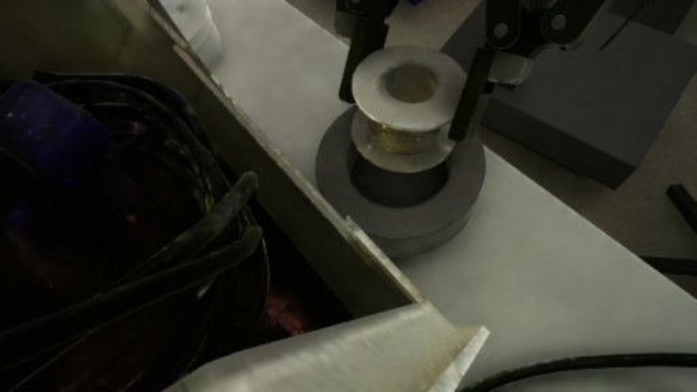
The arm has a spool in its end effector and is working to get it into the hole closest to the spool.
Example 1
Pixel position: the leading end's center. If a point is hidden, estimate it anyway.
[403, 130]

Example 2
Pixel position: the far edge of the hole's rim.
[397, 116]

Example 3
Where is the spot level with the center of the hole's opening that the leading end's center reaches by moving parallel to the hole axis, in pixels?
[403, 136]

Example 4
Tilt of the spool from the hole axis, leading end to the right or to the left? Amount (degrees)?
left, 7 degrees

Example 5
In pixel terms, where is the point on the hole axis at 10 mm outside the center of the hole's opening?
[397, 149]

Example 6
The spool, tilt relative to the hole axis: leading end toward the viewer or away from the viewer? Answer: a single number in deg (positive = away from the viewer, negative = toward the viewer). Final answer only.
-6

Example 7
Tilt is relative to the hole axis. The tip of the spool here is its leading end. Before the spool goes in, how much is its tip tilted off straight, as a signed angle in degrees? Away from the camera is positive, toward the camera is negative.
-6°

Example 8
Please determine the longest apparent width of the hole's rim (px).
107 px

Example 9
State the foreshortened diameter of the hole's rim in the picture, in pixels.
91 px

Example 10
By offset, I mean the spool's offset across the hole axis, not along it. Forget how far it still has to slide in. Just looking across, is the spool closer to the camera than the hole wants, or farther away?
farther away

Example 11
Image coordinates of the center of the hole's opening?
[398, 159]

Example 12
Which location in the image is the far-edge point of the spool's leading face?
[401, 93]

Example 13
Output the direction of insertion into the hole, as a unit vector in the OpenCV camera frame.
[0.12, 0.43, 0.90]

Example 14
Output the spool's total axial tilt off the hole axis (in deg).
9 degrees
